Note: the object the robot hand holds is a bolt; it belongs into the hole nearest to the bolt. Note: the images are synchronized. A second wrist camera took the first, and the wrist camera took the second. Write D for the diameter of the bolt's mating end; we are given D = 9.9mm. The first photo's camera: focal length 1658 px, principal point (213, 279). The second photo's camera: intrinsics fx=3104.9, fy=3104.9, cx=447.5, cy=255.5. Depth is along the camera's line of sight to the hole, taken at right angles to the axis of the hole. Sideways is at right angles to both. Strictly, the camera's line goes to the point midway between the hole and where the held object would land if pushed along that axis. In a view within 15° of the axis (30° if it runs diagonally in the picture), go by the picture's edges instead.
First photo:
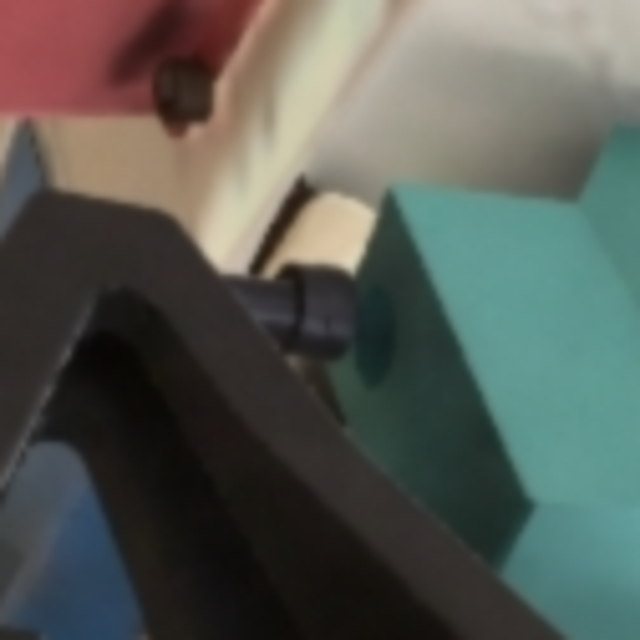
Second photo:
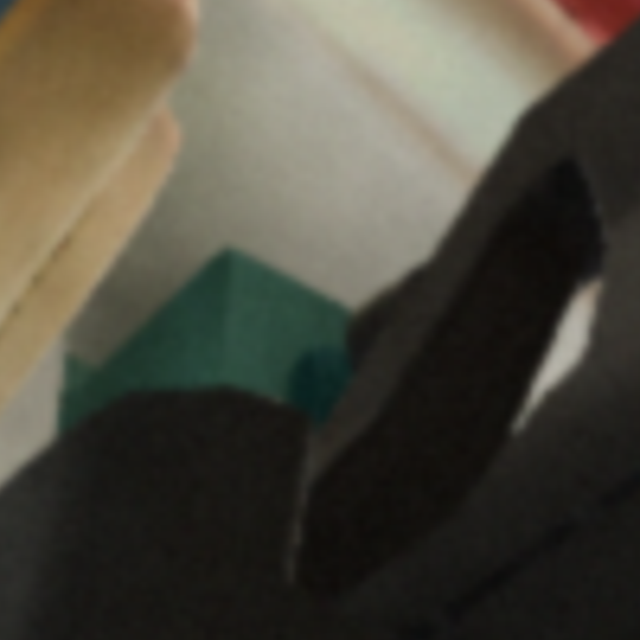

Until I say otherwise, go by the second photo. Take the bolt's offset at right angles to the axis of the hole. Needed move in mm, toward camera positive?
2 mm
